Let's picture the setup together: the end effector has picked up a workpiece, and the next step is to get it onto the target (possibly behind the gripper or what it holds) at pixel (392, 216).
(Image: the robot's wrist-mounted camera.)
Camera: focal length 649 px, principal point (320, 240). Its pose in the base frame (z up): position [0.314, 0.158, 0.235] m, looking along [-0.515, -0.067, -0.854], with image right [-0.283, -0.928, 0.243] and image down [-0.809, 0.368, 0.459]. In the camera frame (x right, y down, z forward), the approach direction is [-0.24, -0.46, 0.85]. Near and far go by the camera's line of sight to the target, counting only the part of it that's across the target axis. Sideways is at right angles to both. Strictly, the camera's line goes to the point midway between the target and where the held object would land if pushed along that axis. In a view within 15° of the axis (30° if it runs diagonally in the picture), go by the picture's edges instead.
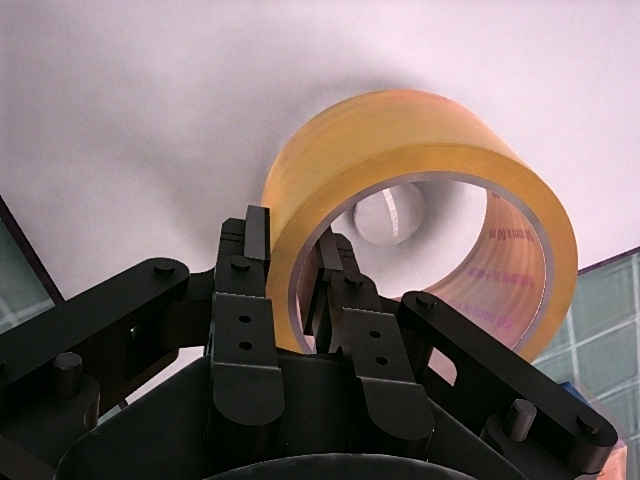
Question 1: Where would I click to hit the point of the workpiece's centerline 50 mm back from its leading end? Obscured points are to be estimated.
(417, 285)
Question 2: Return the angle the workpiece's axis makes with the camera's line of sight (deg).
28°
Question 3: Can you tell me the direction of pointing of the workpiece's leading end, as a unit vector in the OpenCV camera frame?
[-0.09, -0.47, 0.88]
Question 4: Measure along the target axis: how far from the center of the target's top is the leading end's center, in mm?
11.3 mm
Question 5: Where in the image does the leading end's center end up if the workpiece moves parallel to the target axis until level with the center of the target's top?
(378, 202)
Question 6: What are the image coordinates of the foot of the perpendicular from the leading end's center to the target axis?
(402, 229)
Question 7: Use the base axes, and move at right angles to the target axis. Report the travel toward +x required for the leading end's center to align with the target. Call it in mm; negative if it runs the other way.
-8.5
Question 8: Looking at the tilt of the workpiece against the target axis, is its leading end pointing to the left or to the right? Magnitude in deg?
right, 7°
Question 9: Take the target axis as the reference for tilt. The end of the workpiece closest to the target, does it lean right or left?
It leans right.
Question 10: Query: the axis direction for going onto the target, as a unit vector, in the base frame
[0.00, 0.00, -1.00]
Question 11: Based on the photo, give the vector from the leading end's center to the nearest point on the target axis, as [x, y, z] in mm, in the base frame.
[-8.5, -3.9, 0.0]
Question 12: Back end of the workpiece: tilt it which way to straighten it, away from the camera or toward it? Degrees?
Away from the camera, 6°
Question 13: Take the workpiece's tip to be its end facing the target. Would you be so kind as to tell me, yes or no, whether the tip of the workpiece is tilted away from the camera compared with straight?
Yes
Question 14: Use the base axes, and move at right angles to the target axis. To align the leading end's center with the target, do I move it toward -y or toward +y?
-y
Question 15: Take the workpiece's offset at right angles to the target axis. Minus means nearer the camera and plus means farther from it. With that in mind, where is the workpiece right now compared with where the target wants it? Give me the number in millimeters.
-9.3 mm
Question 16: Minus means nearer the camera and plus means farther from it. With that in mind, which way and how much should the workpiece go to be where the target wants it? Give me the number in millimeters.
+9.3 mm
